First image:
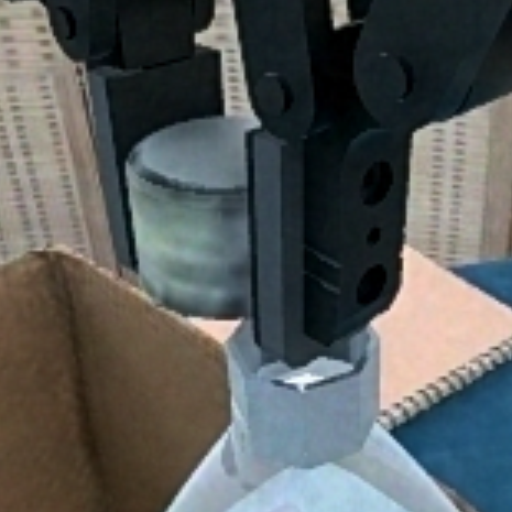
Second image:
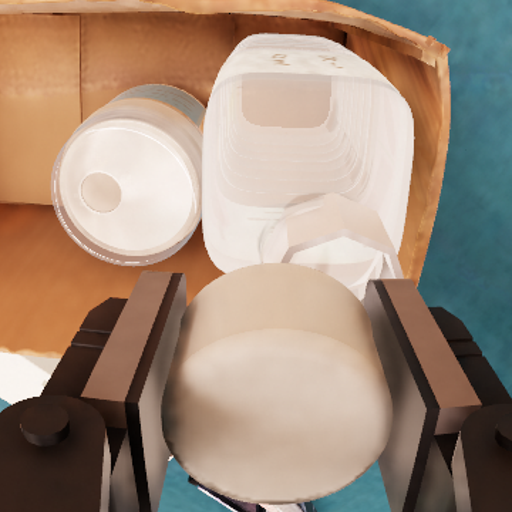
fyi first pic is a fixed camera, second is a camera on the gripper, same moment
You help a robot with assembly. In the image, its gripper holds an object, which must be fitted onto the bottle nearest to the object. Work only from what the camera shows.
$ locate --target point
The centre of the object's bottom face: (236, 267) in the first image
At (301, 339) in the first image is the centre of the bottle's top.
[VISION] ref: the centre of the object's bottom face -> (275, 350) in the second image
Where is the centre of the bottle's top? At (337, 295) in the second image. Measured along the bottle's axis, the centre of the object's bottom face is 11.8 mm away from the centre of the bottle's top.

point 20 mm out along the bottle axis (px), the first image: (295, 239)
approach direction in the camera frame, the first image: [0.04, 0.83, 0.56]
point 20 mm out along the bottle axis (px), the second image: (351, 363)
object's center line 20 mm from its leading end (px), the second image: (276, 429)
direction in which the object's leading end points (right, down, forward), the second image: [-0.01, -0.20, 0.98]
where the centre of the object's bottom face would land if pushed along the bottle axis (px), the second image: (274, 312)
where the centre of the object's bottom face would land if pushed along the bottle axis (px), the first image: (242, 323)
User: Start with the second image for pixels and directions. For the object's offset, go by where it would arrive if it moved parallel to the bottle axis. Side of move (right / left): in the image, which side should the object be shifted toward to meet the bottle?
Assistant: Right
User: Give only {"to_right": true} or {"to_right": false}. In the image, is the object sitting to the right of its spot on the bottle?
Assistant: {"to_right": false}
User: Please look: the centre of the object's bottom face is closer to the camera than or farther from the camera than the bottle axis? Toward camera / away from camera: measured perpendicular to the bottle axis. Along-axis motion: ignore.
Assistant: farther
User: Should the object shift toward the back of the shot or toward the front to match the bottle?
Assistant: Toward the front
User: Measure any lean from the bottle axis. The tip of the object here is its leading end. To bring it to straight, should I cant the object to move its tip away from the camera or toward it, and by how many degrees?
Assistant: Tip toward the camera, 3°
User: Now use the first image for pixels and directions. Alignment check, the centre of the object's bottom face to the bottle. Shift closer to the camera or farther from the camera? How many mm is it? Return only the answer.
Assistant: closer, 6 mm
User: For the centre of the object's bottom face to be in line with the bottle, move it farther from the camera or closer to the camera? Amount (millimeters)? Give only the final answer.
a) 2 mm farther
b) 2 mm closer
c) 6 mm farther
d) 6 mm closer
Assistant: d
